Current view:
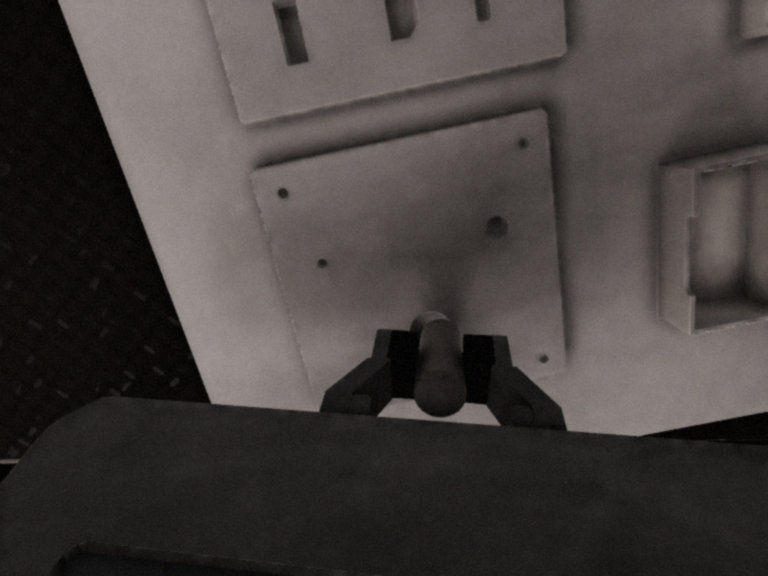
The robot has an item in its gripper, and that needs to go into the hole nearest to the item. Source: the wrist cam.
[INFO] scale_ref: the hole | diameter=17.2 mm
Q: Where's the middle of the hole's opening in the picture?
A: (430, 330)
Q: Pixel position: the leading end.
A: (440, 337)
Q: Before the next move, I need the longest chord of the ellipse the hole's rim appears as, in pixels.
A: 41
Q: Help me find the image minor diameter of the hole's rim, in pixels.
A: 37
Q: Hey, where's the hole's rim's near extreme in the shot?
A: (424, 312)
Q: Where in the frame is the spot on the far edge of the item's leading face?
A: (446, 354)
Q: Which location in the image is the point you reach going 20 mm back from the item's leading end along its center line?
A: (440, 356)
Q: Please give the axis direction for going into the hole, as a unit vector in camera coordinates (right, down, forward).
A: [-0.04, -0.32, 0.95]
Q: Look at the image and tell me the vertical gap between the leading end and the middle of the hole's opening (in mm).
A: 5
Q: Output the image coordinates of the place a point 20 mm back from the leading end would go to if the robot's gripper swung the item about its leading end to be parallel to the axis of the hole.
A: (449, 360)
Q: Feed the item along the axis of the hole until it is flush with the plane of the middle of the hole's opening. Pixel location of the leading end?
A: (438, 331)
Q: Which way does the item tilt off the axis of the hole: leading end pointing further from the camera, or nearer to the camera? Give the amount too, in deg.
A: 7° further
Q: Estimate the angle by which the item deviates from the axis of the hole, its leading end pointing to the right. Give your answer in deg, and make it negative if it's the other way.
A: 7
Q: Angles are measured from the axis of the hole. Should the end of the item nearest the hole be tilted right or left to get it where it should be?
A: left
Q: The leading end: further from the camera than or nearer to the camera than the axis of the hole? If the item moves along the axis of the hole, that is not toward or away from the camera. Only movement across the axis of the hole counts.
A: Further
